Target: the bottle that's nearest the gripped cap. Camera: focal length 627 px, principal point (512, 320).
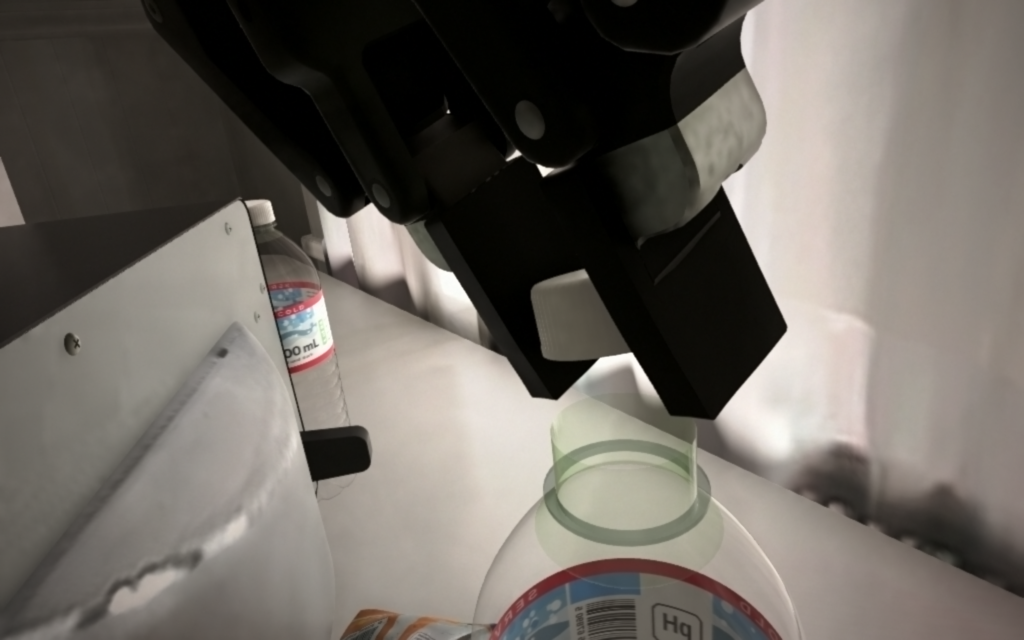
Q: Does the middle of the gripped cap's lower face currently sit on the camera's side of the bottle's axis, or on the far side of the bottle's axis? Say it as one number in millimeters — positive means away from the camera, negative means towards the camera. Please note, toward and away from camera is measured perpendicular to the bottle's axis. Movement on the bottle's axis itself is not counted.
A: 2
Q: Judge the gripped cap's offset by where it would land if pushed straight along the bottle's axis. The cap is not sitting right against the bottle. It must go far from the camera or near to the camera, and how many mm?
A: Near to the camera, by 2 mm.
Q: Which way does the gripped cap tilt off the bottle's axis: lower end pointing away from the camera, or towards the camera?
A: Towards
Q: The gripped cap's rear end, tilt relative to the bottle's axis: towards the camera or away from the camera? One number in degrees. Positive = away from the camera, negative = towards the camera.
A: 13
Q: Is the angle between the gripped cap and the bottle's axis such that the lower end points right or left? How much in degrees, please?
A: Right, 10°
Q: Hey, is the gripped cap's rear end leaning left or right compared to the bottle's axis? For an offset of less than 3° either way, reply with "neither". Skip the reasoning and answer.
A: Left
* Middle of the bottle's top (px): (624, 482)
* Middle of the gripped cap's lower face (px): (627, 336)
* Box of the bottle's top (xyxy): [542, 438, 710, 539]
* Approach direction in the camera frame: [0.10, 0.93, 0.36]
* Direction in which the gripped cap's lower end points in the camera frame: [0.23, 0.97, 0.11]
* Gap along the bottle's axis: 27 mm
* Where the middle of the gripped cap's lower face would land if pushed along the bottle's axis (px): (632, 476)
